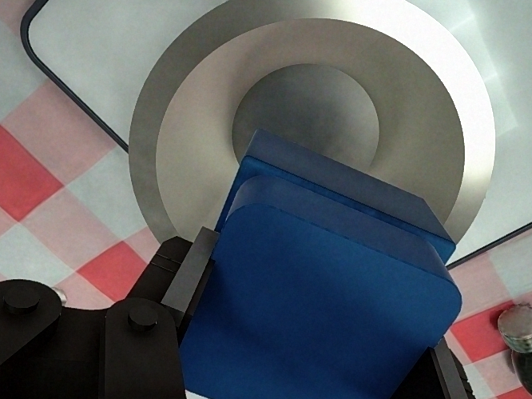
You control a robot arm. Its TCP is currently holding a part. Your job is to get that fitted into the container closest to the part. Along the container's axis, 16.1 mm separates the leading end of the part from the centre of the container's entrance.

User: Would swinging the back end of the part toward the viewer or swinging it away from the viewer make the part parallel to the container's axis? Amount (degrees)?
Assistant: away, 10°
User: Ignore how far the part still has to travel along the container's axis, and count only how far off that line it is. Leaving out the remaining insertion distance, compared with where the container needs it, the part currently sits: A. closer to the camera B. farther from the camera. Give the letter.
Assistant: B
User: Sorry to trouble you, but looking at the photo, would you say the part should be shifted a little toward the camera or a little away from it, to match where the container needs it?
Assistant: toward
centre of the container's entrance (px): (307, 183)
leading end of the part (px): (305, 239)
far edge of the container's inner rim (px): (312, 296)
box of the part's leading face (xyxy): [197, 125, 426, 333]
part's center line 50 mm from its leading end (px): (305, 320)
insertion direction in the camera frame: [0.04, -0.56, 0.83]
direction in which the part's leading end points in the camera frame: [0.07, -0.41, 0.91]
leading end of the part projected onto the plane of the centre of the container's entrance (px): (304, 216)
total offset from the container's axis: 15 mm
